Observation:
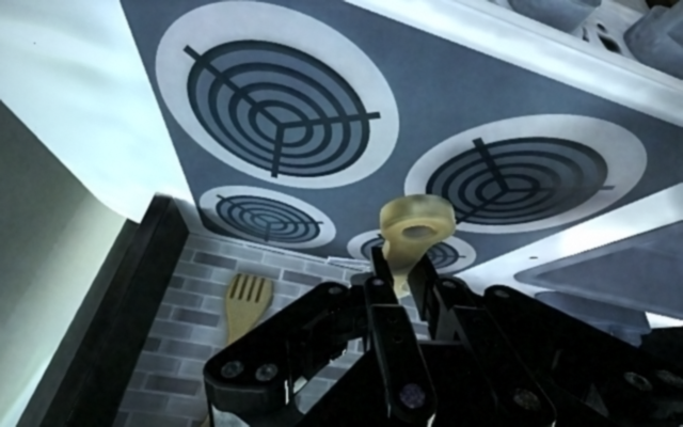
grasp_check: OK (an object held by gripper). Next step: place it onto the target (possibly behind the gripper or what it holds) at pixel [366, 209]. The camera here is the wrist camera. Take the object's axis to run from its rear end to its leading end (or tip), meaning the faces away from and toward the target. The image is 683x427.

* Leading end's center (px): (394, 263)
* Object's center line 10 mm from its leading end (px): (396, 279)
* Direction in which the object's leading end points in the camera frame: [0.02, -0.88, 0.47]
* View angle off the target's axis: 61 deg
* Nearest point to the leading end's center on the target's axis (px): (359, 267)
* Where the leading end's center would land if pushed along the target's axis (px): (398, 201)
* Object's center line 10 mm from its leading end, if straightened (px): (393, 279)

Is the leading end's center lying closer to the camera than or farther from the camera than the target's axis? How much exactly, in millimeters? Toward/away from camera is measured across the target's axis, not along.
Closer, 15 mm

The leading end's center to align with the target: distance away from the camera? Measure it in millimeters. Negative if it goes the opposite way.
15

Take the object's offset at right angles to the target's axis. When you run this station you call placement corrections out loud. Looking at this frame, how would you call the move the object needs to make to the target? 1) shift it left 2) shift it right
1

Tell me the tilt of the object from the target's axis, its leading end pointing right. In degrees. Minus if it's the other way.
-7

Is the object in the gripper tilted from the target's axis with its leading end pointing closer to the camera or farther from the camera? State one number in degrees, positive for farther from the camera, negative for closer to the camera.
0
